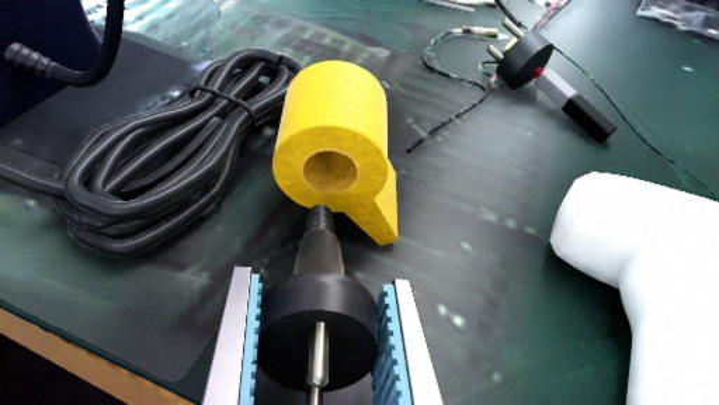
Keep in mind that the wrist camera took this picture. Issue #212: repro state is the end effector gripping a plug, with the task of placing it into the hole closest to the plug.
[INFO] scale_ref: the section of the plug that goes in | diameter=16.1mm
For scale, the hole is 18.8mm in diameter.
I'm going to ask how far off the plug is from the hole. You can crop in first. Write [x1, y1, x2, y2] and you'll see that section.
[190, 130, 460, 400]
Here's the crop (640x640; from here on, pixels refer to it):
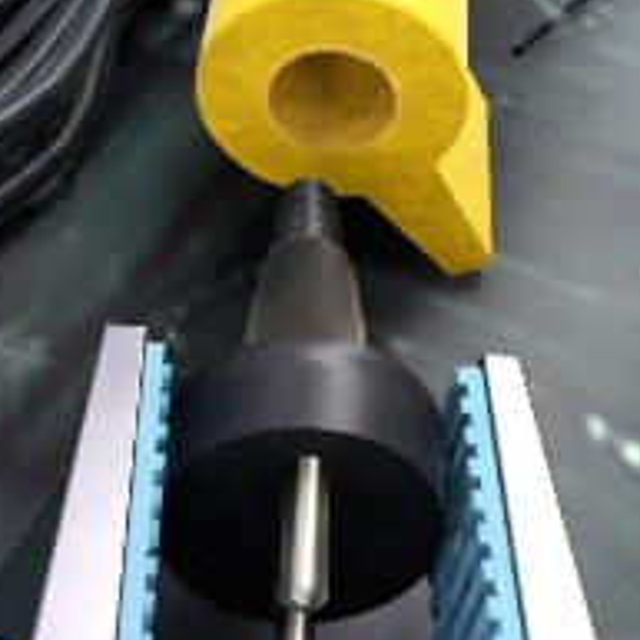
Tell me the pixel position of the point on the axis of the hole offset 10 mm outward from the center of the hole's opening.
[327, 147]
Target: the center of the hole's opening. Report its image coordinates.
[331, 101]
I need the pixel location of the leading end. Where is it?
[308, 189]
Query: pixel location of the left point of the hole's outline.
[267, 94]
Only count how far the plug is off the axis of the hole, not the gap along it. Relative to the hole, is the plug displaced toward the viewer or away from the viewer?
Away from the viewer
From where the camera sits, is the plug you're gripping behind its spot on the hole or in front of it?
Behind
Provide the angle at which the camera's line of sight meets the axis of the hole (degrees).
41
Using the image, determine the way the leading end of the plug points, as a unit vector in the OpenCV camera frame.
[-0.04, -0.57, 0.82]
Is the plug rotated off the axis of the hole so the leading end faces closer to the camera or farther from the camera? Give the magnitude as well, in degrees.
10° farther
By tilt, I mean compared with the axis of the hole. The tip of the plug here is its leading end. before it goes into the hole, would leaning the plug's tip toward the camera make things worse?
no
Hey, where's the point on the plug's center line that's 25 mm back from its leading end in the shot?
[306, 297]
